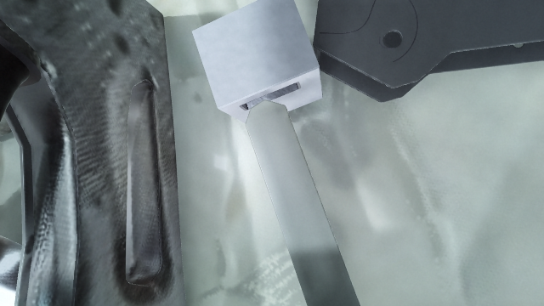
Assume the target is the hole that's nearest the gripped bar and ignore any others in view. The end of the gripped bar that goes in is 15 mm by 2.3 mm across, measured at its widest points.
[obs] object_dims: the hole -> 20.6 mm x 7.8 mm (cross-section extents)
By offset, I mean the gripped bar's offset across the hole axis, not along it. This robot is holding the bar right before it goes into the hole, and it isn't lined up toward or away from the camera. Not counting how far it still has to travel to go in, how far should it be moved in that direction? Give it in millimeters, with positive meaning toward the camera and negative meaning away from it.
-3.9 mm
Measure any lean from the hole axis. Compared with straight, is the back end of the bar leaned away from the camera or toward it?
Toward the camera
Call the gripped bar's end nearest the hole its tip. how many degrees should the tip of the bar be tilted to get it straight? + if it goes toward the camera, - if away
+2°
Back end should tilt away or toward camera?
away
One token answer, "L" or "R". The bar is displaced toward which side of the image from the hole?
L
